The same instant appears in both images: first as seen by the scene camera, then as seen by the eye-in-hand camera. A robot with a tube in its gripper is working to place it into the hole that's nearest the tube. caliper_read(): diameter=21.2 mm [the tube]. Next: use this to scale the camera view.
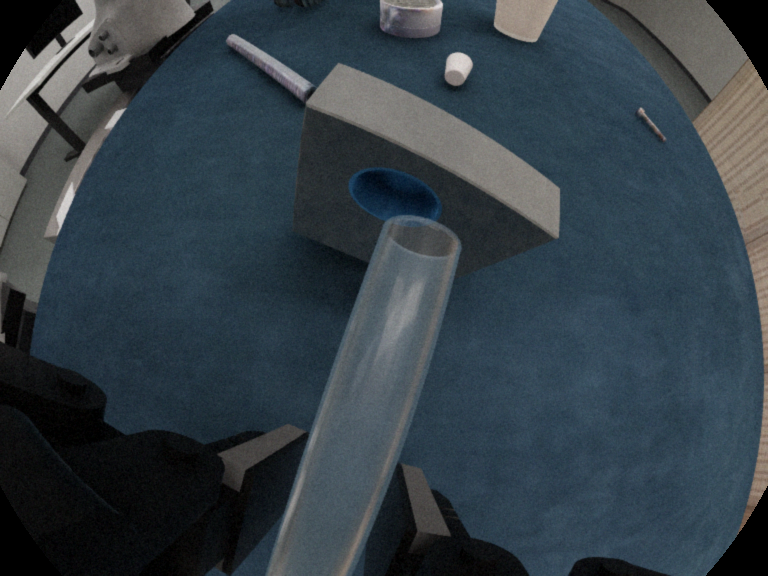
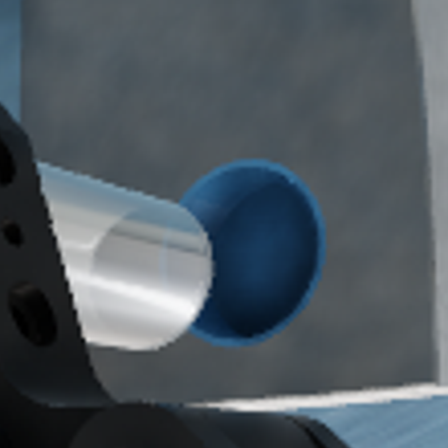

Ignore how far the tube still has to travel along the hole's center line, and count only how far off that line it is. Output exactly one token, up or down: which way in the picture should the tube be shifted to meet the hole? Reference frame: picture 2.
up
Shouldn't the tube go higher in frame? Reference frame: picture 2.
Yes
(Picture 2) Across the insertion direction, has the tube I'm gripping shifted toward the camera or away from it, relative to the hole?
It has shifted away from the camera.
